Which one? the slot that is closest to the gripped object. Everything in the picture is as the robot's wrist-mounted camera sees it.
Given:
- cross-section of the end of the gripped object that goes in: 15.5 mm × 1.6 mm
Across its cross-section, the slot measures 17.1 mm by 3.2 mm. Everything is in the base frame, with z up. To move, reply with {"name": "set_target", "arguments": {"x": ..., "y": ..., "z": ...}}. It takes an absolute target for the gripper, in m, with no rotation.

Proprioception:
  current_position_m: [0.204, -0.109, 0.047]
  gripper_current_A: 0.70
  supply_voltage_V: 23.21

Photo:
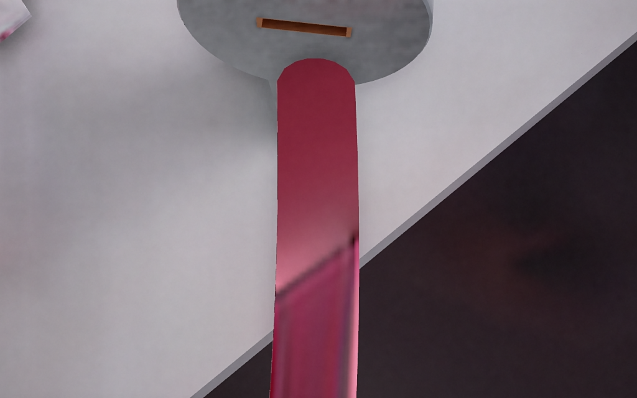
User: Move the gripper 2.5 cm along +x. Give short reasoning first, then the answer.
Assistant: Now at [0.204, -0.109, 0.047]
Move by [0.025, 0.000, 0.000]
x: 0.204 + 0.025 = 0.229
y: -0.109 + 0.000 = -0.109
z: 0.047 + 0.000 = 0.047
Final answer: {"name": "set_target", "arguments": {"x": 0.229, "y": -0.109, "z": 0.047}}
